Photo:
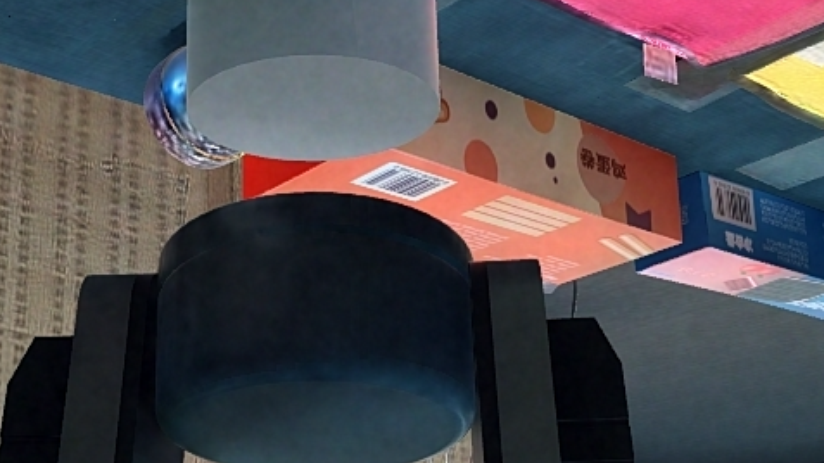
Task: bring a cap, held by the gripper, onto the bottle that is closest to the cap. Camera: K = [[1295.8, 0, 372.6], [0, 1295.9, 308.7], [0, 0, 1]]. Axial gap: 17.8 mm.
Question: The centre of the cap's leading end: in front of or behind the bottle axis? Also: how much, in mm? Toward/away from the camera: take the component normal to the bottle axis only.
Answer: 2 mm in front
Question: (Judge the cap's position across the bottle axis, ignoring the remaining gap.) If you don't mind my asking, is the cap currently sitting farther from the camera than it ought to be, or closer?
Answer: closer
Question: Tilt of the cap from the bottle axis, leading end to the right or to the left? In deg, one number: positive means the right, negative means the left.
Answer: 0.9
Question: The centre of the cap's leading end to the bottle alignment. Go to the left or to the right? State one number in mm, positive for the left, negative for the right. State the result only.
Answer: 0
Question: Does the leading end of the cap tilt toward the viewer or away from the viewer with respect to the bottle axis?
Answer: away
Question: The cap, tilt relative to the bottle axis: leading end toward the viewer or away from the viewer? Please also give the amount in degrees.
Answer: 8.5° away
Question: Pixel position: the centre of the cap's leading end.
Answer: [317, 267]
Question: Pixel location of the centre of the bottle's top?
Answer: [313, 114]
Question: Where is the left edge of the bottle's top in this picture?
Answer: [185, 115]
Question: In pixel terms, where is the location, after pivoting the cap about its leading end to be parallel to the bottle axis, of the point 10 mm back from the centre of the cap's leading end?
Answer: [318, 363]
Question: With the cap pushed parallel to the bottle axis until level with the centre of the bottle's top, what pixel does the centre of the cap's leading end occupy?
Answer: [314, 106]
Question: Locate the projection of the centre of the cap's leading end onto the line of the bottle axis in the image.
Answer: [316, 272]
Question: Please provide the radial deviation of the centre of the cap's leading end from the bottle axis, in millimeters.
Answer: 2
